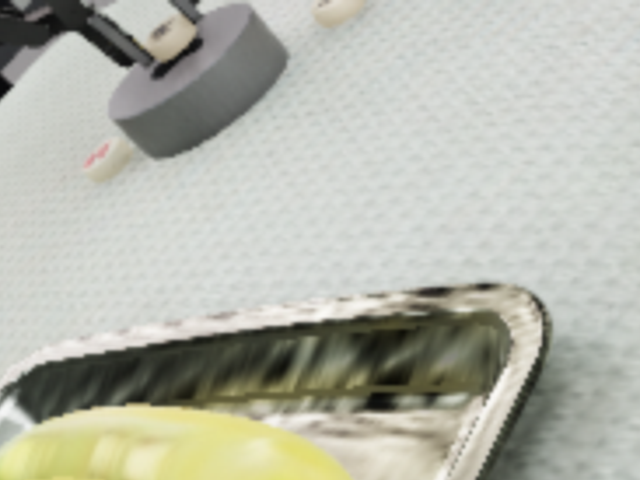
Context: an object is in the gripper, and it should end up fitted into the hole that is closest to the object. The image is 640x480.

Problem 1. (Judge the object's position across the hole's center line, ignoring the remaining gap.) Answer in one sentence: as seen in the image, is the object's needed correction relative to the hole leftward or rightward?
Its needed correction is leftward.

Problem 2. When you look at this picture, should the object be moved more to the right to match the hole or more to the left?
left

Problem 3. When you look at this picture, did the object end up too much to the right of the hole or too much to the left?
right
